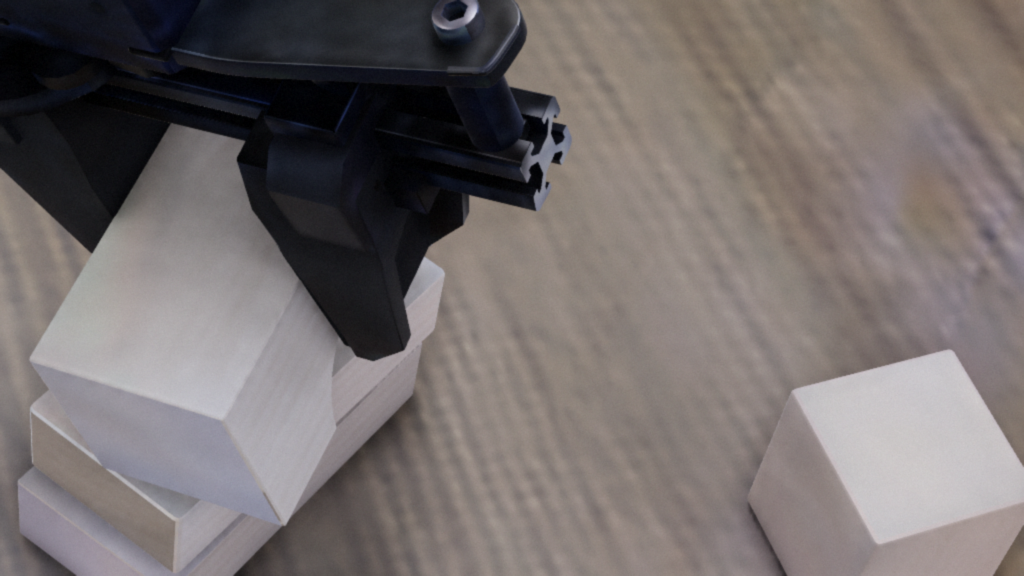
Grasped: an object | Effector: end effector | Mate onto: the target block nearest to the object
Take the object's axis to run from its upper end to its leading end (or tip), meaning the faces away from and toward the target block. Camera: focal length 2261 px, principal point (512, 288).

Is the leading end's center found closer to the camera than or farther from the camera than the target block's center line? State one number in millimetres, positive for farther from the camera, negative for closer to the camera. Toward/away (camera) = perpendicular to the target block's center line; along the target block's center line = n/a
-5

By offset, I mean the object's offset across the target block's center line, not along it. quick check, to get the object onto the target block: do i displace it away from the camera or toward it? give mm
away from the camera, 5 mm

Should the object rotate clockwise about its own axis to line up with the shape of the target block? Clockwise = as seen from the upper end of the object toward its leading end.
yes

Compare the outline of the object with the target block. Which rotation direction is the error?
Counterclockwise

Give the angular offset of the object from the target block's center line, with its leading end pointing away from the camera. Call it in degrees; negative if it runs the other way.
5

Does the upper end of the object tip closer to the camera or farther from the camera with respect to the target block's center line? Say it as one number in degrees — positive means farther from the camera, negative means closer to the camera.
-5

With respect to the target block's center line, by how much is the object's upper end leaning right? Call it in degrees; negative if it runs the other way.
-19

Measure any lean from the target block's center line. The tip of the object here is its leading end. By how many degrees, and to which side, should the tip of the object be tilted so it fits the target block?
19° to the left
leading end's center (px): (292, 313)
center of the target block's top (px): (245, 334)
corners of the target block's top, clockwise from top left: (23, 404), (304, 169), (450, 270), (179, 523)
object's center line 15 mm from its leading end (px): (262, 255)
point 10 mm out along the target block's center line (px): (249, 293)
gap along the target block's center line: 12 mm
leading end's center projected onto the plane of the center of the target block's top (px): (287, 363)
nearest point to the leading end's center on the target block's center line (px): (250, 284)
